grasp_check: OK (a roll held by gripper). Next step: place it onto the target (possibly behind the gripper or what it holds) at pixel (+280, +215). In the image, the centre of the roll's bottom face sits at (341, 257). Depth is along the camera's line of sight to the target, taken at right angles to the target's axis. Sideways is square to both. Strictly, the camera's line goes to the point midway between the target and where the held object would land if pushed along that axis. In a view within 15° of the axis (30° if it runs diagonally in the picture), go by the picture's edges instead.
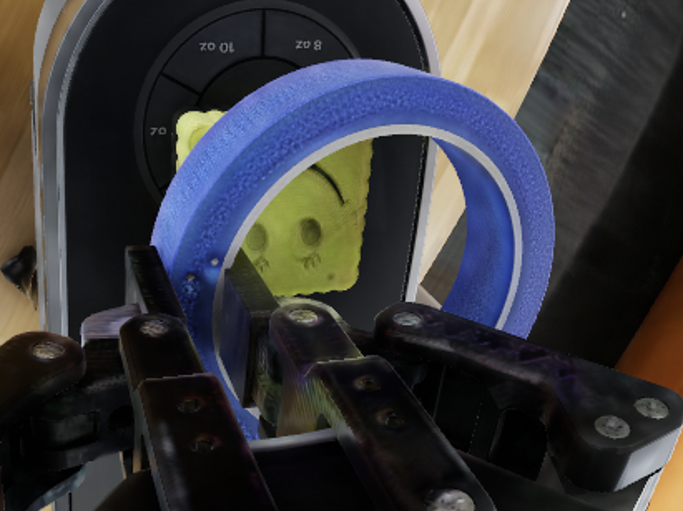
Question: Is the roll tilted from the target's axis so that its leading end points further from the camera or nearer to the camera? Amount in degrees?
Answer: Further, 3°

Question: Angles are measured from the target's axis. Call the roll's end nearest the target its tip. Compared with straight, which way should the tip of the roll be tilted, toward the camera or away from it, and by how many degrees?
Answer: Toward the camera, 3°

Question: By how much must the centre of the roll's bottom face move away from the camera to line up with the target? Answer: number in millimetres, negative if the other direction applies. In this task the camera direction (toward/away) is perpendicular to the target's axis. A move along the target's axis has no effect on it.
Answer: -17.1

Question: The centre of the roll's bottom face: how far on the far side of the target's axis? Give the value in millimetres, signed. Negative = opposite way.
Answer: 17.1

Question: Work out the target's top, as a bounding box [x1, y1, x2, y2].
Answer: [181, 116, 377, 308]

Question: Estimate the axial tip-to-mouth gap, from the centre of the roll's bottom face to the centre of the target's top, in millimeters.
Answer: 8.8 mm

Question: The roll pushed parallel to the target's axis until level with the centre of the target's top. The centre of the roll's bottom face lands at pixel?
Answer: (329, 244)
